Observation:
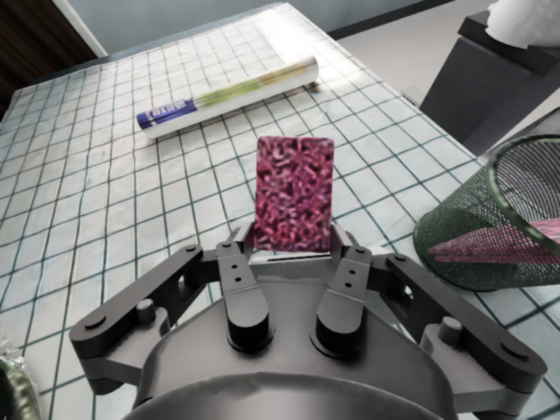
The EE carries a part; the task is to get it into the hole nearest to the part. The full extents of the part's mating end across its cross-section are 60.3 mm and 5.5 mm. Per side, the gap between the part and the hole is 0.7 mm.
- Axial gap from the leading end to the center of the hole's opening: 5.7 mm
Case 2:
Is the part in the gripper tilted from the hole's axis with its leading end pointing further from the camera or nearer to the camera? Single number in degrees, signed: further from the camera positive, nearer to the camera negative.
-1
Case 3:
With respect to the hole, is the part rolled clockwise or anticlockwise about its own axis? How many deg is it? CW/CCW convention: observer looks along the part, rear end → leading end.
Anticlockwise, 1°
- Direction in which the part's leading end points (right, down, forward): [-0.03, 1.00, 0.00]
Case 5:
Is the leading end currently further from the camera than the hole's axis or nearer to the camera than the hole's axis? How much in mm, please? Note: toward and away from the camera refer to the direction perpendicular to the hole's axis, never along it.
Can't tell exactly from this view: somewhere between 12.0 mm nearer and 1.0 mm further. I'd look again from closer, or from another side.
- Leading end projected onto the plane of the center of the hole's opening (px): (292, 259)
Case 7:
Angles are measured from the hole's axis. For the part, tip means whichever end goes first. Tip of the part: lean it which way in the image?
Right
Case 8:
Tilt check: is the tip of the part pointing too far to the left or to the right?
left
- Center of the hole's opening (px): (305, 257)
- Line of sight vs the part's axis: 78°
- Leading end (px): (291, 251)
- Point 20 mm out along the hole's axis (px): (302, 232)
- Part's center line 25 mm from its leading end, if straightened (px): (288, 220)
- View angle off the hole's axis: 75°
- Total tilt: 8°
